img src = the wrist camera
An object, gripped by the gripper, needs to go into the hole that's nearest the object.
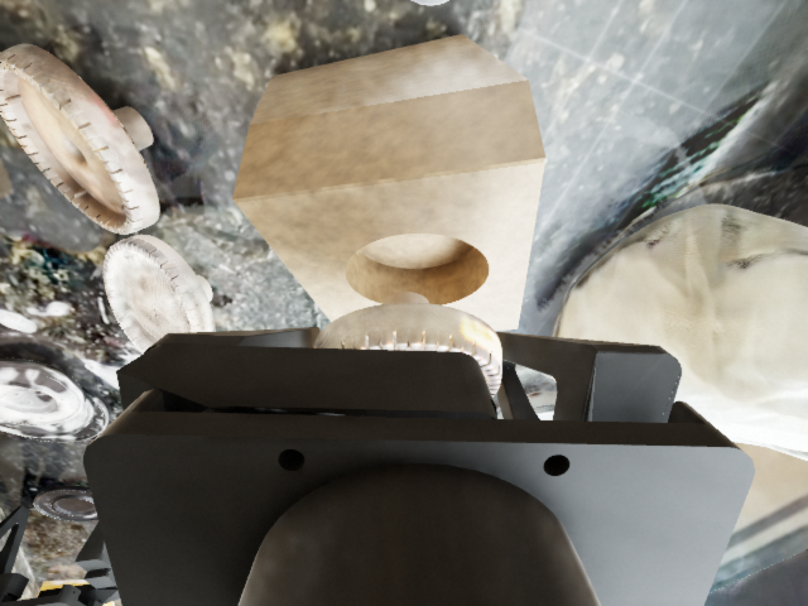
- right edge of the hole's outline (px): (488, 275)
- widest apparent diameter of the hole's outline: 144 px
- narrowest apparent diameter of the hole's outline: 74 px
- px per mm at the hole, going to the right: 2.4
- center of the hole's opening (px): (416, 276)

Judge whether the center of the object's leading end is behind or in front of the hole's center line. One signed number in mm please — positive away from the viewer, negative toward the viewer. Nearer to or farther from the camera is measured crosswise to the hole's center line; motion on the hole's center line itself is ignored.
0
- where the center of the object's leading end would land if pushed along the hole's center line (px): (406, 277)
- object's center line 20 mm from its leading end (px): (407, 347)
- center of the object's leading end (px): (406, 305)

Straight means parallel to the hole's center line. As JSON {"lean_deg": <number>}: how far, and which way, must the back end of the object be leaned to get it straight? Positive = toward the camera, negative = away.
{"lean_deg": -9.1}

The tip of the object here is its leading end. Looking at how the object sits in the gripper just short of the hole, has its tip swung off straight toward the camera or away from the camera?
Its tip has swung 9.1° away from the camera.
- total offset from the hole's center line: 5 mm
